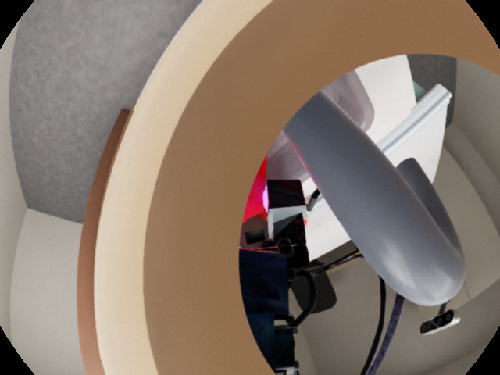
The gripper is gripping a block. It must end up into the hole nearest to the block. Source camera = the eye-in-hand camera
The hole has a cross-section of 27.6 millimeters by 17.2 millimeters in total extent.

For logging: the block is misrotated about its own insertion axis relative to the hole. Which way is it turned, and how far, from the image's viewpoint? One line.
counterclockwise 11.6 degrees

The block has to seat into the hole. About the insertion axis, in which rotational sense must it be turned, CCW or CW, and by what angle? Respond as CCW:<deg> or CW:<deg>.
CW:11.6

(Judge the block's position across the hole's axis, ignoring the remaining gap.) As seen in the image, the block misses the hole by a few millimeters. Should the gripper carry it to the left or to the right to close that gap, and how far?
To the right, 4.8 mm

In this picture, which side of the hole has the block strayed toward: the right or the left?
It has strayed toward the left.

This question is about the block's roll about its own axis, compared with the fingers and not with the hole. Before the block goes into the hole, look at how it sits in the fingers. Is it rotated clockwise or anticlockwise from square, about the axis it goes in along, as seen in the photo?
It's rotated anticlockwise from square.

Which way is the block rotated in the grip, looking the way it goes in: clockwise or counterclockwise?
counterclockwise

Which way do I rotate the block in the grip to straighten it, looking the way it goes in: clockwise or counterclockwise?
clockwise
